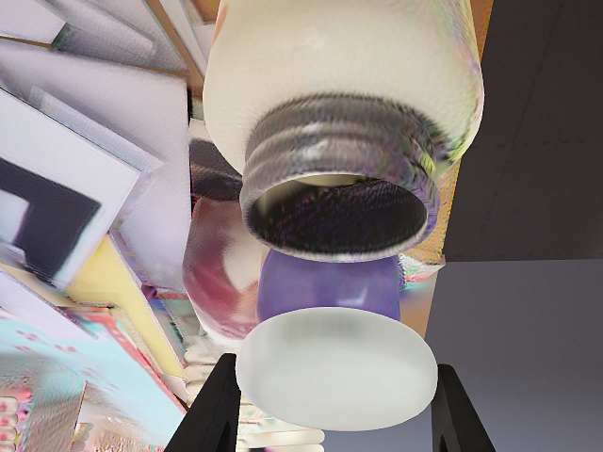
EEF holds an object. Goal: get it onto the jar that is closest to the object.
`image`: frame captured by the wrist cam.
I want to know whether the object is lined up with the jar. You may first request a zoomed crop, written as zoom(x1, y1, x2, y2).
zoom(100, 92, 460, 452)
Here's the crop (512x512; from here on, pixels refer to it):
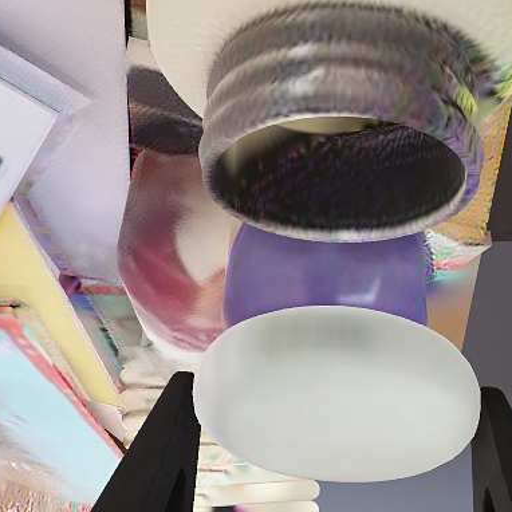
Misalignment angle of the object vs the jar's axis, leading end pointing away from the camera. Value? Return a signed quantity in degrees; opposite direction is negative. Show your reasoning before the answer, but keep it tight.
Leading end at (335, 363)
10 mm back along its center line: (334, 415)
If it were straight, that would be at (334, 418)
The difference has a component of 2.1 px nearer to the camera
At about 1.04 px/mm, that's 2.1 / 1.04 = 2.0 mm
Its rear end leans asin(2.0 / 10) = 12° that way, so its leading end points further from the camera
Answer: 12
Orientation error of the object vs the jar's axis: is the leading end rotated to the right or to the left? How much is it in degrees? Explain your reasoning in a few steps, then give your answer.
Leading end at (335, 363)
10 mm back along its center line: (334, 415)
If it were straight, that would be at (334, 418)
The difference has a component of 0.7 px to the left
At about 5.64 px/mm, that's 0.7 / 5.64 = 0.1 mm
Its rear end leans asin(0.1 / 10) = 1° that way, so its leading end points to the right
Answer: 1° right
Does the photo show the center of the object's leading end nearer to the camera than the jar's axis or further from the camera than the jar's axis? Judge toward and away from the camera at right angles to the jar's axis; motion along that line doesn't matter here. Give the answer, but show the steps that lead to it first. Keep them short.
Leading end at (335, 363), jar at (338, 186)
Gap along the axis ≈ 24.6 mm
Pushed straight on, it lands at (338, 241)
Its miss has a component of 54.7 px further from the camera
Scale that way ≈ 2.34 px/mm
Offset = 54.7 / 2.34 = 23.4 mm
Answer: Further
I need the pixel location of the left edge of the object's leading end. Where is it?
(214, 357)
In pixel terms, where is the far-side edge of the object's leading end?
(334, 412)
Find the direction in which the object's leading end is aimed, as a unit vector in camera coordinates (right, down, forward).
[0.08, -0.76, 0.64]
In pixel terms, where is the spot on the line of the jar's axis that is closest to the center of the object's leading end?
(335, 325)
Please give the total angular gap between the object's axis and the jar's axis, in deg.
12
